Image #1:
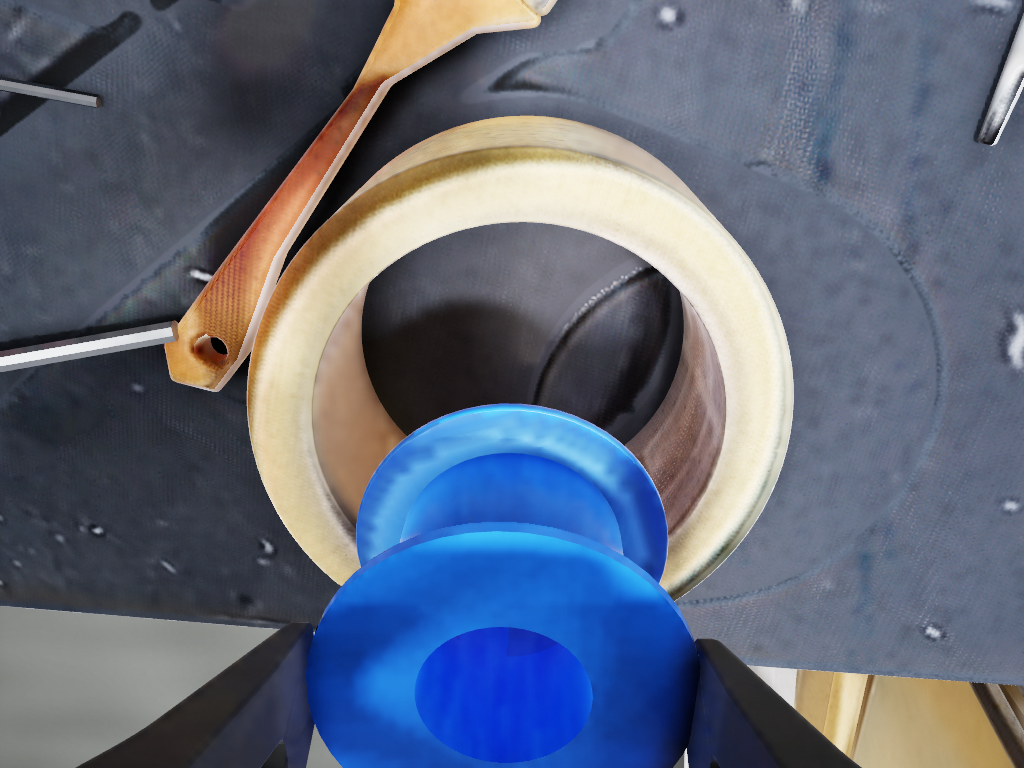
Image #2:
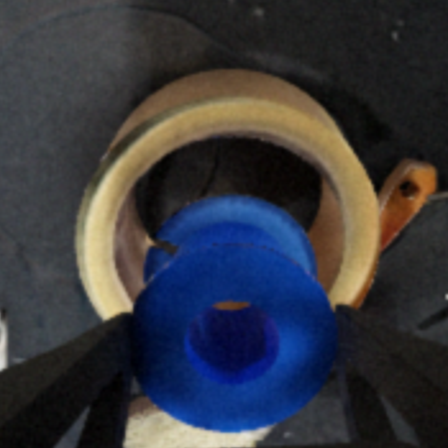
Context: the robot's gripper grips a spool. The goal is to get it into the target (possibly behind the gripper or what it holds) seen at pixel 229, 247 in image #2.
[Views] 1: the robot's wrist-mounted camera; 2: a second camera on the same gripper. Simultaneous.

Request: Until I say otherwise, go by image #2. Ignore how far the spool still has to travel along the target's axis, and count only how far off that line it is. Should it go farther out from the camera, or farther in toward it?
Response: Farther out from the camera, 6.2 mm.
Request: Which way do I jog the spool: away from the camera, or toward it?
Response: away
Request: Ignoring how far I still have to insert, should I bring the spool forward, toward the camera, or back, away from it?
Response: I should bring it back.
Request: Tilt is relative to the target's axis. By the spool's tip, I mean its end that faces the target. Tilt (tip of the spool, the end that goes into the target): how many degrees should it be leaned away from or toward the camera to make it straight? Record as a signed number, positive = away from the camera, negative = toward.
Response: -2°
